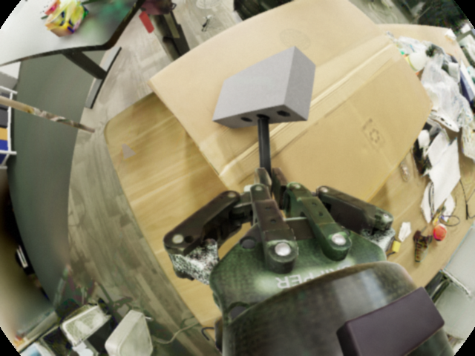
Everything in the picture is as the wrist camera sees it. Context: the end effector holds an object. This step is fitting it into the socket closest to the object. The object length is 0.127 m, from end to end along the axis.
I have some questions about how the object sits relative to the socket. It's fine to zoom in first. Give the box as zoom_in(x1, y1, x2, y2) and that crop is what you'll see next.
zoom_in(210, 70, 310, 170)
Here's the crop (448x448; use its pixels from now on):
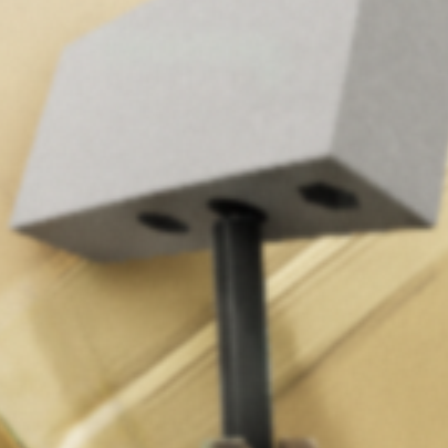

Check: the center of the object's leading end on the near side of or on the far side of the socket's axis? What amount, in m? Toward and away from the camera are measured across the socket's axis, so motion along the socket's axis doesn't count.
Far side, 0.0022 m

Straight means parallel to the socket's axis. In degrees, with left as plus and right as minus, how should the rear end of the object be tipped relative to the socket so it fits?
+17°

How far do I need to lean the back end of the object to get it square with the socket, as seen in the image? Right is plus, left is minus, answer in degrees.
-17°
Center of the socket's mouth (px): x=237, y=210
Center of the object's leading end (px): x=235, y=219
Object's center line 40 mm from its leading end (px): x=247, y=409
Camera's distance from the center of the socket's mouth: 18.2 cm
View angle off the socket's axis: 71°
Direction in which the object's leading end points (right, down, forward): [-0.04, -1.00, 0.00]
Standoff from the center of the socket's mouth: 0.0011 m
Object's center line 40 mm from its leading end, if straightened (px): x=190, y=402
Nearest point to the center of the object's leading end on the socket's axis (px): x=236, y=215
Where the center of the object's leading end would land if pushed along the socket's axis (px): x=236, y=214
